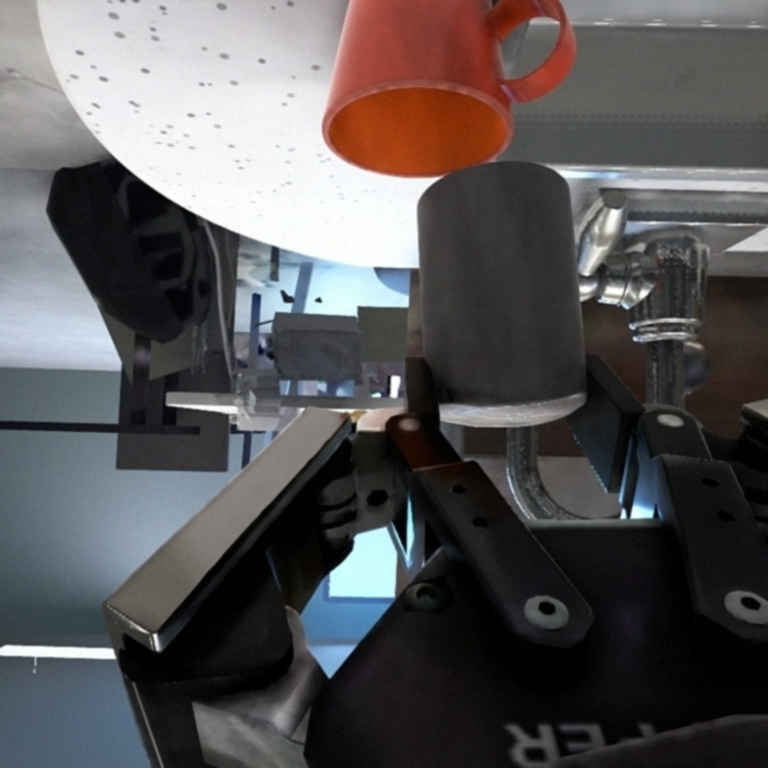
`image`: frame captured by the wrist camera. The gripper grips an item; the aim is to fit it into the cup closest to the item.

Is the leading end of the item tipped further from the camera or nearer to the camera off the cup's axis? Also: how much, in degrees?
Further, 7°
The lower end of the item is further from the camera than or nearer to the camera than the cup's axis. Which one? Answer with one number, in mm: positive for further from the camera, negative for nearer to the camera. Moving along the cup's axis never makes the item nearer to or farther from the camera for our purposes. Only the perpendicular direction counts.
-7.9
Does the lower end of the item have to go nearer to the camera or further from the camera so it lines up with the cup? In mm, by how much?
Further, 7.9 mm
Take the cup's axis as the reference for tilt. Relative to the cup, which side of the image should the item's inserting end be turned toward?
Right
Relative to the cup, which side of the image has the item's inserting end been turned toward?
Left
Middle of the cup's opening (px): (416, 138)
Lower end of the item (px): (491, 202)
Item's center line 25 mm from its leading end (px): (497, 284)
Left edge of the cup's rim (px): (330, 140)
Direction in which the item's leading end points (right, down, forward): [-0.03, -0.98, 0.21]
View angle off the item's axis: 62°
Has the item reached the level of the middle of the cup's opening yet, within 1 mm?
No
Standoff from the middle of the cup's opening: 23.7 mm
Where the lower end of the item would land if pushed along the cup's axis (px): (492, 123)
